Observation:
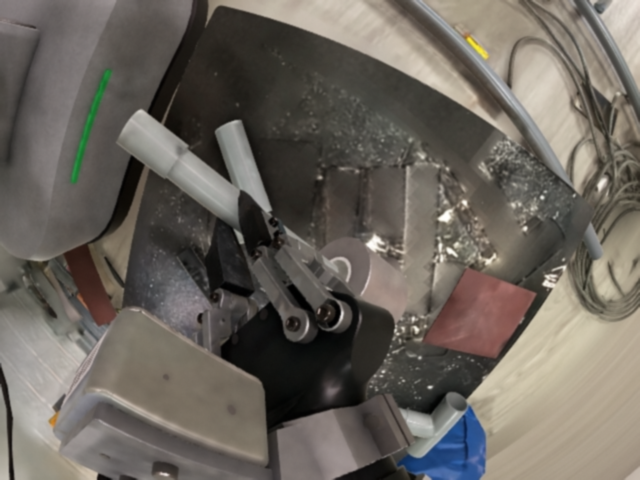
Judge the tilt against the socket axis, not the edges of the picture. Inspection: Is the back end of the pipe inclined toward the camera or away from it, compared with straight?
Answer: The back end is inclined 9.0° away from the camera.
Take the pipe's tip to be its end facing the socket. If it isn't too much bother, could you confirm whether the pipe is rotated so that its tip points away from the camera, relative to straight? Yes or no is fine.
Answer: No
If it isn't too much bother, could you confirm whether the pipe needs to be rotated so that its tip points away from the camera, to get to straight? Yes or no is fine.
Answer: Yes
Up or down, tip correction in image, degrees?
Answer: Up 4.2°
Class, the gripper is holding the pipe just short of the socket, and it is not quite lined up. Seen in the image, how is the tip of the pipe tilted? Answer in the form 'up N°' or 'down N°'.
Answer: down 4.2°
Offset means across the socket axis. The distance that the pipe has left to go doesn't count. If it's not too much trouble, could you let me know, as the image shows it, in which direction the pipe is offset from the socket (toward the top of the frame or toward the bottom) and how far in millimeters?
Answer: Toward the bottom of the frame, 3 mm
